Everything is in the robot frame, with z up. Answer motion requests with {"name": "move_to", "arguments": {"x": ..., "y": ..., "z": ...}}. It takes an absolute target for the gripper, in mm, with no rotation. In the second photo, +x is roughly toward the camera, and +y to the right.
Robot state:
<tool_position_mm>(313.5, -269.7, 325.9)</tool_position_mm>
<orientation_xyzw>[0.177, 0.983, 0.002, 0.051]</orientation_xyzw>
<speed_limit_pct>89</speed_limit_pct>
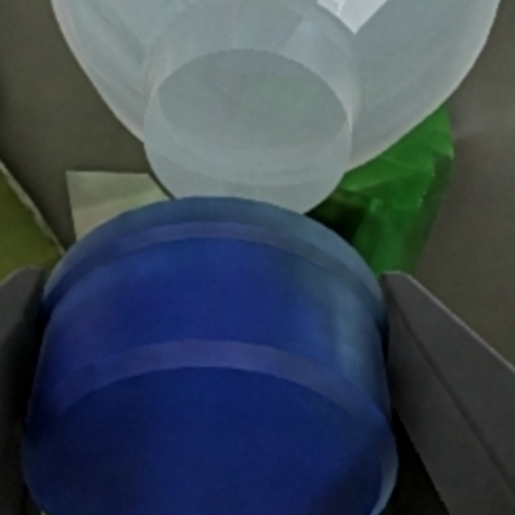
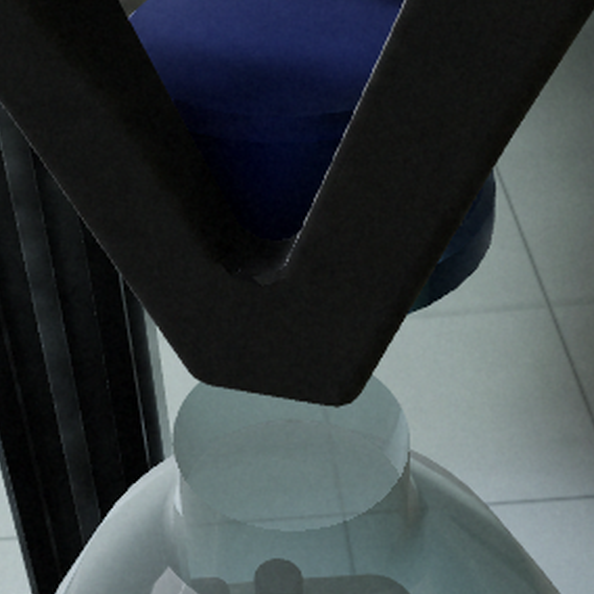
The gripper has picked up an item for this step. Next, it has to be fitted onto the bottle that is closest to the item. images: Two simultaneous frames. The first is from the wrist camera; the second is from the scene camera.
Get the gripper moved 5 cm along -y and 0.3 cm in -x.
{"name": "move_to", "arguments": {"x": 310.5, "y": -319.7, "z": 325.9}}

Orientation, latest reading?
[0.177, 0.983, 0.002, 0.051]

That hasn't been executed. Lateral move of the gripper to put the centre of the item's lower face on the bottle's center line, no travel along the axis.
{"name": "move_to", "arguments": {"x": 312.0, "y": -271.9, "z": 325.9}}
